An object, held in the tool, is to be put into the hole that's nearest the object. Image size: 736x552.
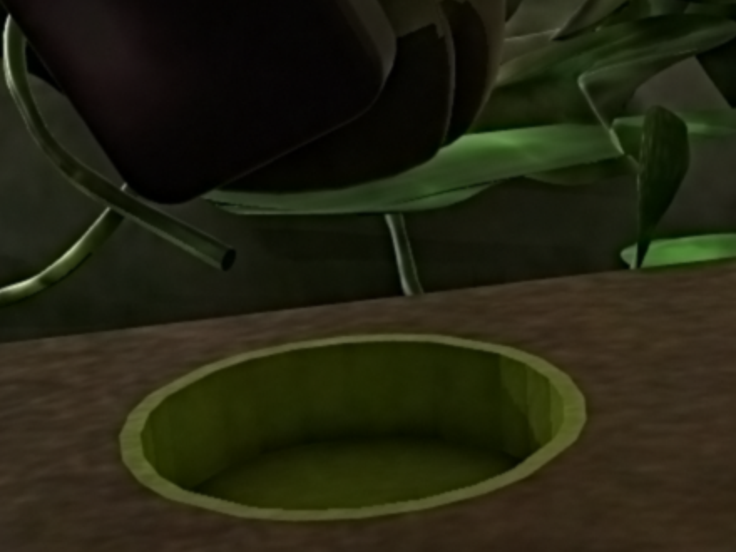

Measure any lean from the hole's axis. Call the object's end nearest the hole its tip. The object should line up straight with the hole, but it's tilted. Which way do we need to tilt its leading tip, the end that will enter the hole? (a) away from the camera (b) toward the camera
b
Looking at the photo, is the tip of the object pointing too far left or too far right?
It's pointing too far left.
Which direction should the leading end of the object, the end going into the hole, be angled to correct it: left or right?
right
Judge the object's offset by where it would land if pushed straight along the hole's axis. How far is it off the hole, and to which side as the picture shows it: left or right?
3 mm to the left
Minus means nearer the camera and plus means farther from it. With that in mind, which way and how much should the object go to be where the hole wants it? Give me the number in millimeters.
-3 mm
